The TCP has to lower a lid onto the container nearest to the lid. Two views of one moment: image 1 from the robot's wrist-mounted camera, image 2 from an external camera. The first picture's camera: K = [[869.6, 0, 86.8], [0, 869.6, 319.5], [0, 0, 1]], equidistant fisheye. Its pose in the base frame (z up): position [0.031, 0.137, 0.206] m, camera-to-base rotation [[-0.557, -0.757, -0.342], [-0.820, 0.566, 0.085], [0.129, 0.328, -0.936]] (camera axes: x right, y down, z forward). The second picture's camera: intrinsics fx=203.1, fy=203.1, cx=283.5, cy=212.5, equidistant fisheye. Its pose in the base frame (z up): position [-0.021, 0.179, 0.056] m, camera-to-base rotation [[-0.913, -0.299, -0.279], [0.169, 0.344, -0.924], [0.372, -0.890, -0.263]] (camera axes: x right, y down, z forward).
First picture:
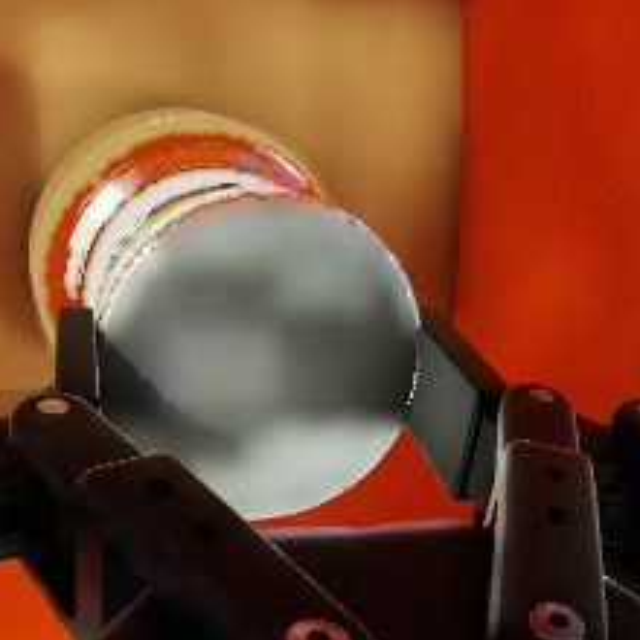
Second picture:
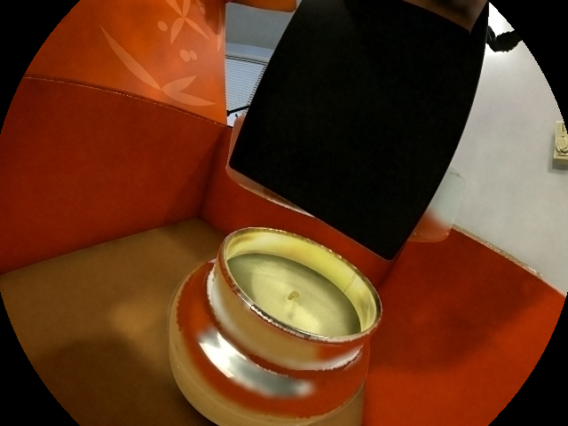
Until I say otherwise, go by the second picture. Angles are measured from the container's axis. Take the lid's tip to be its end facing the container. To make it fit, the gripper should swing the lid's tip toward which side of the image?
Left
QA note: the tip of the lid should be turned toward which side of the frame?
Left
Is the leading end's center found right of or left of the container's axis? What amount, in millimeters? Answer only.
1.9 mm left
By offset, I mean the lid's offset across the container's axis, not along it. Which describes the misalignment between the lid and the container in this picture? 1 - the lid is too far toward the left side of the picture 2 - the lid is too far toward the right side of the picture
1
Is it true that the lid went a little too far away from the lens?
No
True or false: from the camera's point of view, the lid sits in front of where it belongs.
True
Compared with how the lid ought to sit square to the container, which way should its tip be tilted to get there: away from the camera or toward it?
Toward it
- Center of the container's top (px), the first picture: (223, 310)
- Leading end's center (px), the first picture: (252, 347)
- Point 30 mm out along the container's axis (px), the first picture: (264, 358)
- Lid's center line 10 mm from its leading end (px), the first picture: (261, 359)
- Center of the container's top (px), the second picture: (308, 269)
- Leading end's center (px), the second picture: (341, 188)
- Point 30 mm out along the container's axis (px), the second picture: (349, 185)
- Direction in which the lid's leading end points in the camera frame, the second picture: [-0.20, 0.92, 0.34]
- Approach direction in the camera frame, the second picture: [-0.37, 0.89, 0.26]
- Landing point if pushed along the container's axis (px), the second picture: (301, 269)
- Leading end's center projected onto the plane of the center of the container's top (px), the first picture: (215, 303)
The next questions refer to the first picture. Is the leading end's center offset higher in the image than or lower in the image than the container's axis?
Higher
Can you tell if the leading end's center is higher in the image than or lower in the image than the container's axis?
Higher
